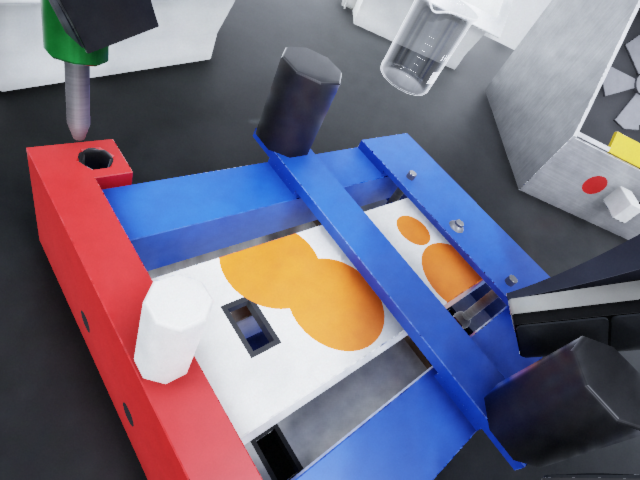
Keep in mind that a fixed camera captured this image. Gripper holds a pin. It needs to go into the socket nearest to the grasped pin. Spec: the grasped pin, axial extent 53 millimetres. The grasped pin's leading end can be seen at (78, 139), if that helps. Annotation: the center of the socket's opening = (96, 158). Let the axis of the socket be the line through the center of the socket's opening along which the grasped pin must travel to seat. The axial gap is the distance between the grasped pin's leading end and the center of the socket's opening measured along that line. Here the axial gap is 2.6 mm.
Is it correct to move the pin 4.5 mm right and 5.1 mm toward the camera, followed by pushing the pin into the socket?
No. Swing the pin's tail end 14° toward the camera, pivoting on its lower end. Then make that move, and push it straight in.
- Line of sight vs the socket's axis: 48°
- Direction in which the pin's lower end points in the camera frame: [-0.29, 0.79, 0.54]
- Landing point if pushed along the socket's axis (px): (79, 145)
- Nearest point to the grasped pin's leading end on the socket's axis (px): (96, 151)
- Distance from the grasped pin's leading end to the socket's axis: 6.8 mm
